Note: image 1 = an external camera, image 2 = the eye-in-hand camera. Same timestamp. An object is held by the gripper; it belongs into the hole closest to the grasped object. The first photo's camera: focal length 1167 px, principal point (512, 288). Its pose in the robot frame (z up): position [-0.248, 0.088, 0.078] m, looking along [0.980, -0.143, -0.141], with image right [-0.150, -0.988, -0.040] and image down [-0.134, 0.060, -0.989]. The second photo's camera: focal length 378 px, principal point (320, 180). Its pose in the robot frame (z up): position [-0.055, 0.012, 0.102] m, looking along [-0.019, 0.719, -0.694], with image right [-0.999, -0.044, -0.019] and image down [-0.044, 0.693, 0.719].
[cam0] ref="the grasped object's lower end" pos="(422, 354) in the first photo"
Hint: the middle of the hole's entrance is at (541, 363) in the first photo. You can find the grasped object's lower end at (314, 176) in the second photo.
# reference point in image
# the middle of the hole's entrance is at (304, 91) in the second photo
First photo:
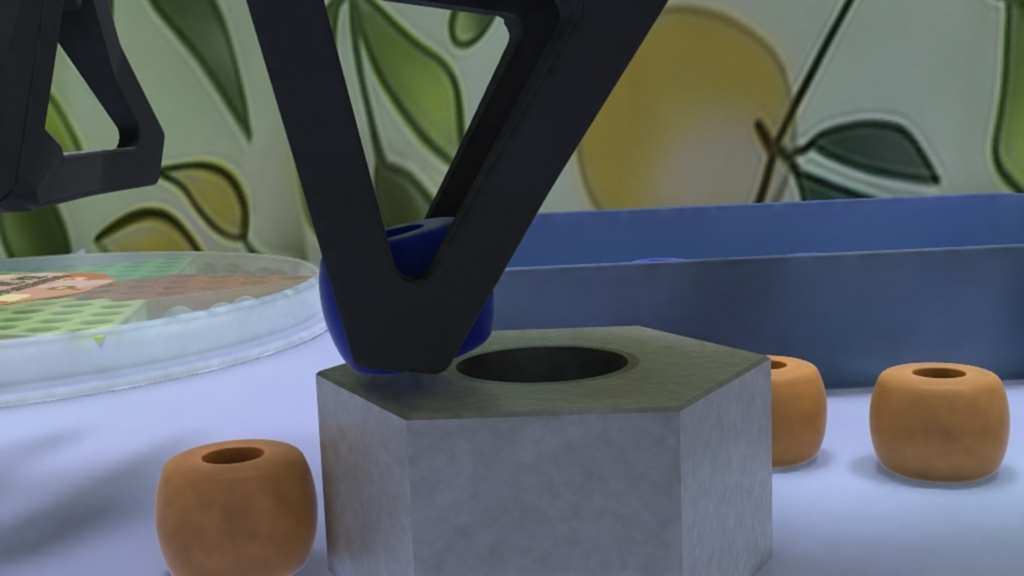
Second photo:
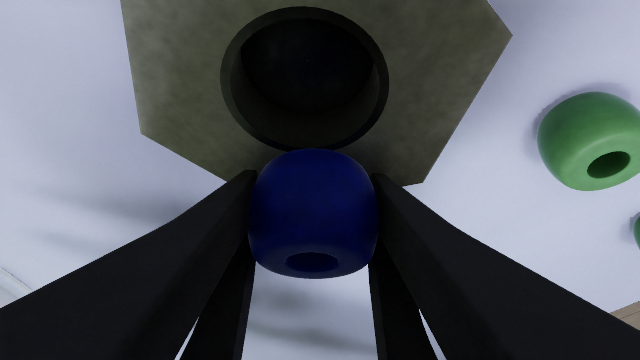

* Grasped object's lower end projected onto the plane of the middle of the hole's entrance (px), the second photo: (314, 166)
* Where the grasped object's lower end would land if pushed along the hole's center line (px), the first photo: (423, 375)
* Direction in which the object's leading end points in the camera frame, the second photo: [0.01, -0.84, 0.54]

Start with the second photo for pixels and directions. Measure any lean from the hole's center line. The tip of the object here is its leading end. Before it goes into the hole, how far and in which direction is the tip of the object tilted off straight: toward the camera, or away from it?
11° toward the camera

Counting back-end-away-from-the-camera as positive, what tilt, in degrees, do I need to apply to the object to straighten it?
-11 degrees
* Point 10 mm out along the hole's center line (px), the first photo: (539, 306)
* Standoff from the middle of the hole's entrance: 4 mm
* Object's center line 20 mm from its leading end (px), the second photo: (312, 257)
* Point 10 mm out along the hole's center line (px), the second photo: (302, 122)

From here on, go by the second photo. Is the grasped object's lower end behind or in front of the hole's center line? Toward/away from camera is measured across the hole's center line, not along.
Behind
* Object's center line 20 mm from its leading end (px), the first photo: (393, 239)
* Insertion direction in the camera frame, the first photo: [0.04, 0.99, 0.14]
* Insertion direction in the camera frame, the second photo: [0.02, -0.72, 0.69]
